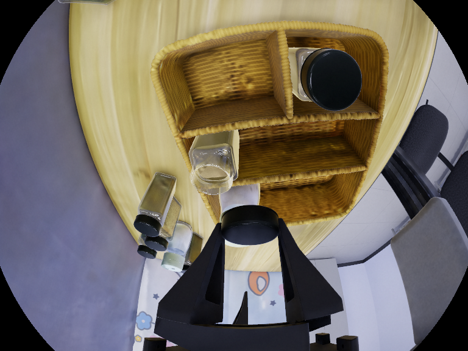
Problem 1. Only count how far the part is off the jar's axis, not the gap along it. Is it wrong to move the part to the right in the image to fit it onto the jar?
Yes
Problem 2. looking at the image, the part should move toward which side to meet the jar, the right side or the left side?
the left side
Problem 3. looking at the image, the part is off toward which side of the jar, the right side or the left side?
the right side
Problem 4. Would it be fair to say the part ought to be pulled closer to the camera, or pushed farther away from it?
pulled
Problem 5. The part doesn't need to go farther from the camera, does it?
No, it doesn't.
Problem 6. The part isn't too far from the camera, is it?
Yes, it is.
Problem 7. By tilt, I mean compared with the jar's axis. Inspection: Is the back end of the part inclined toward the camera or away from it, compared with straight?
The back end is inclined 6° away from the camera.
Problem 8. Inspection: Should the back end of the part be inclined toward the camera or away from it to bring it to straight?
The back end should be inclined 6° toward the camera.
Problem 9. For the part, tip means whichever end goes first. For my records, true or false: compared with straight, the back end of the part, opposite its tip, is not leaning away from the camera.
False
